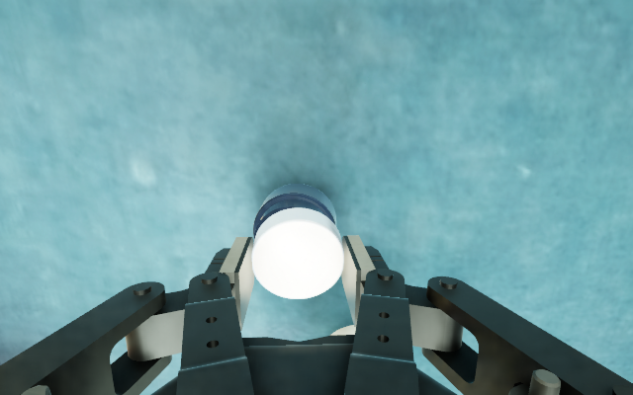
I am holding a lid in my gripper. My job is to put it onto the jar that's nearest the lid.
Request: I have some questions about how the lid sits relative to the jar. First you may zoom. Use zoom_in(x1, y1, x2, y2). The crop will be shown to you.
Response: zoom_in(220, 160, 380, 320)
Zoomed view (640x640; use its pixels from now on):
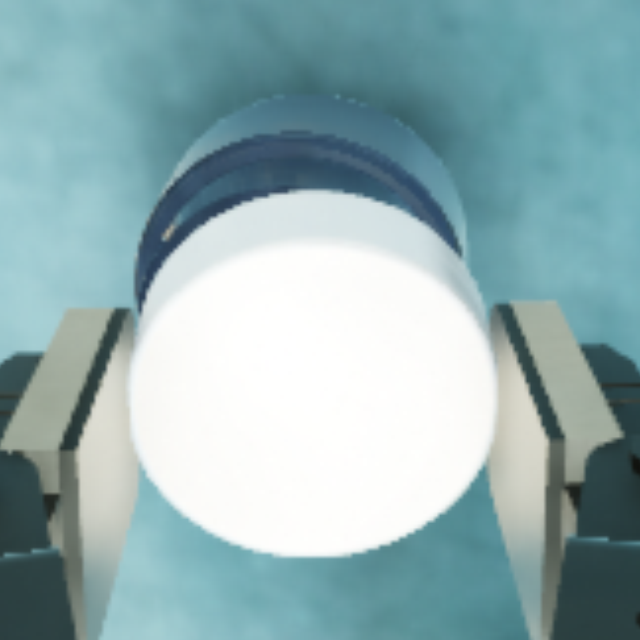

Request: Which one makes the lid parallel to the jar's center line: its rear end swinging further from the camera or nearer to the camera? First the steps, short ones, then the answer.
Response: Leading end at [314, 349]
10 mm back along its center line: [314, 397]
If it were straight, that would be at [305, 390]
The difference has a component of 5.6 px further from the camera
At about 8.31 px/mm, that's 5.6 / 8.31 = 0.7 mm
Its rear end leans asin(0.7 / 10) = 4° that way, so its leading end points nearer to the camera
Answer: Nearer

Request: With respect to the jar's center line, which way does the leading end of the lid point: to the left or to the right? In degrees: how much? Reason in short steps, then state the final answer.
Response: Leading end at [314, 349]
10 mm back along its center line: [314, 397]
If it were straight, that would be at [305, 390]
The difference has a component of 10.3 px to the right
At about 9.28 px/mm, that's 10.3 / 9.28 = 1.1 mm
Its rear end leans asin(1.1 / 10) = 6° that way, so its leading end points to the left
Answer: Left, 6°

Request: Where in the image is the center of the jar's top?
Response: [289, 332]

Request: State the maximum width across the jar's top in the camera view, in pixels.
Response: 308 px

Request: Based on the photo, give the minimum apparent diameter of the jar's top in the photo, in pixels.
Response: 277 px

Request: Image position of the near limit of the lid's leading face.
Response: [352, 193]

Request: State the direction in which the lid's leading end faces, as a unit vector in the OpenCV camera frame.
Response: [-0.05, -0.39, 0.92]

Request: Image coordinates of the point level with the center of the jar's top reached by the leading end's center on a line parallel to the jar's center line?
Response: [317, 336]

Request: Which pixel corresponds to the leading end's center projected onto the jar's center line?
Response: [286, 345]
